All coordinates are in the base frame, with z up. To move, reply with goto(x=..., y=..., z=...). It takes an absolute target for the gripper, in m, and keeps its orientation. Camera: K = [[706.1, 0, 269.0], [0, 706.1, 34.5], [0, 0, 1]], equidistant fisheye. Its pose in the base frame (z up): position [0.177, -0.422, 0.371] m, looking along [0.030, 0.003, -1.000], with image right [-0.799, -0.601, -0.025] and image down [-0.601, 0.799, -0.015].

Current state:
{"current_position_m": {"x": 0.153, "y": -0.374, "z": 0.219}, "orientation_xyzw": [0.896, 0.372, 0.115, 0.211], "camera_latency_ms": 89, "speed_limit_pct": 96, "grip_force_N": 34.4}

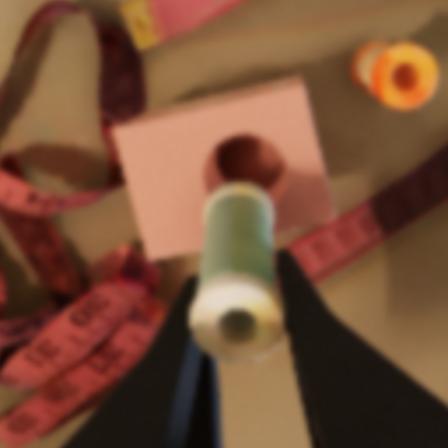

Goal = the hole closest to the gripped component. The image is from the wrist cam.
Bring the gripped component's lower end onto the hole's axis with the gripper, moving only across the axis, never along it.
goto(x=0.157, y=-0.380, z=0.219)
